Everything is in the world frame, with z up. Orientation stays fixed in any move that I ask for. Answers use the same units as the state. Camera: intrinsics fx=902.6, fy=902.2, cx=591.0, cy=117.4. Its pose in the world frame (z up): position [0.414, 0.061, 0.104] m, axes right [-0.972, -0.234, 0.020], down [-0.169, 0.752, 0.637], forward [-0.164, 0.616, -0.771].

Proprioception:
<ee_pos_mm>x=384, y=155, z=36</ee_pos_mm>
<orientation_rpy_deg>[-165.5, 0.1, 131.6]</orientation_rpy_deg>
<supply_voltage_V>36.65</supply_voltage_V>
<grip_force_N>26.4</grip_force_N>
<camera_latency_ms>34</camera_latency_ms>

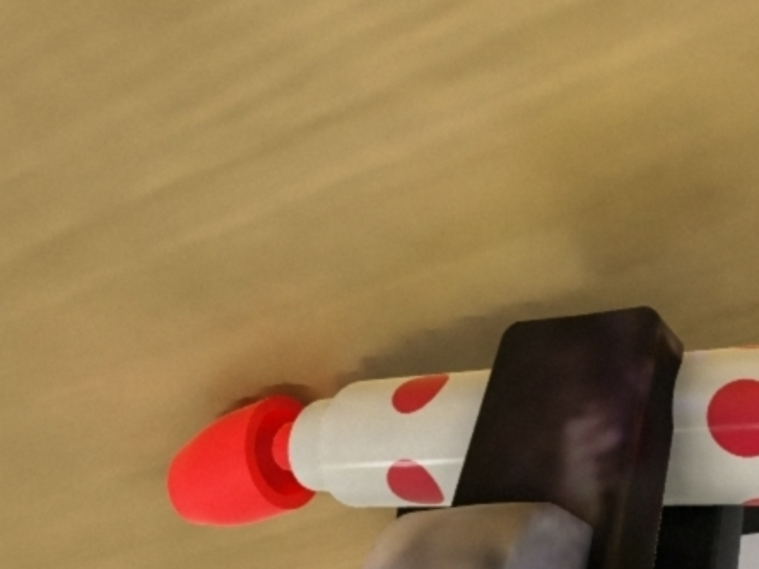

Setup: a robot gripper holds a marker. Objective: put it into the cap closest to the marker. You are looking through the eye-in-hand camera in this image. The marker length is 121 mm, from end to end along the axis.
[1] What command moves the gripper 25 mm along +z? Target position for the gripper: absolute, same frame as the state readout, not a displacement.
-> x=384, y=155, z=61
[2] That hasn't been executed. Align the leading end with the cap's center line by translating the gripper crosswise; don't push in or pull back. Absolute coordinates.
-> x=381, y=158, z=34
